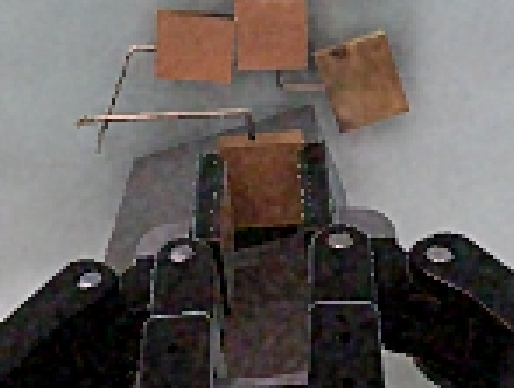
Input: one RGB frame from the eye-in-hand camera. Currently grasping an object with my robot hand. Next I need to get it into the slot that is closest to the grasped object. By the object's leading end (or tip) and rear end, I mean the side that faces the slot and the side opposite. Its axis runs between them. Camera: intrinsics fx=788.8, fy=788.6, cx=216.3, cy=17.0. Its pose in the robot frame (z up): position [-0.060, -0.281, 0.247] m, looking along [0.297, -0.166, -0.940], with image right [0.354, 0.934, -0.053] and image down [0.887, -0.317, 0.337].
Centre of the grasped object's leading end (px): [269, 219]
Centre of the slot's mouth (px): [254, 235]
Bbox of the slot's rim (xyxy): [211, 213, 299, 258]
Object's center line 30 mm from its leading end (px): [257, 120]
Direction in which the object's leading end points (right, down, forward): [0.12, 0.92, 0.38]
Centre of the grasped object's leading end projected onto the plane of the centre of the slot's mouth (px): [275, 234]
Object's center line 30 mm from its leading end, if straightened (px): [229, 122]
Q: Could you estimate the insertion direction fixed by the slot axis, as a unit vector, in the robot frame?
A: [1.00, 0.00, 0.00]
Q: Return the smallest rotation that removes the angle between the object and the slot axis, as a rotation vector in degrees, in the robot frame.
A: [0, -3, 14]
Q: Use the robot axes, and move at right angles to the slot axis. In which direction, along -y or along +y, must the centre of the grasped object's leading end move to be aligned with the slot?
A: -y
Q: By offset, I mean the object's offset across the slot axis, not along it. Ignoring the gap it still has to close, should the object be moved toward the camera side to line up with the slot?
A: No
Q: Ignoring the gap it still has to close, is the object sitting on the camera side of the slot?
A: Yes
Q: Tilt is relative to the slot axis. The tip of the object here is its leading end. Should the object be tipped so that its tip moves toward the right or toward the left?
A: Its tip should move toward the right.
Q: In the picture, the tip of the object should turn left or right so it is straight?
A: right
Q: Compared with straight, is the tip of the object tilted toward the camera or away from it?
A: The tip is tilted 6° away from the camera.
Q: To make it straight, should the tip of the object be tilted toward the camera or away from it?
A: The tip should be tilted 6° toward the camera.
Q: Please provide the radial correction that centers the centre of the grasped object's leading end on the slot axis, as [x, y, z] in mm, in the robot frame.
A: [0.0, -5.9, -1.9]
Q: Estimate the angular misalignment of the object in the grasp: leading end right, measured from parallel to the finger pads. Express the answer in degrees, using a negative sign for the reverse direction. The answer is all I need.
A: 0
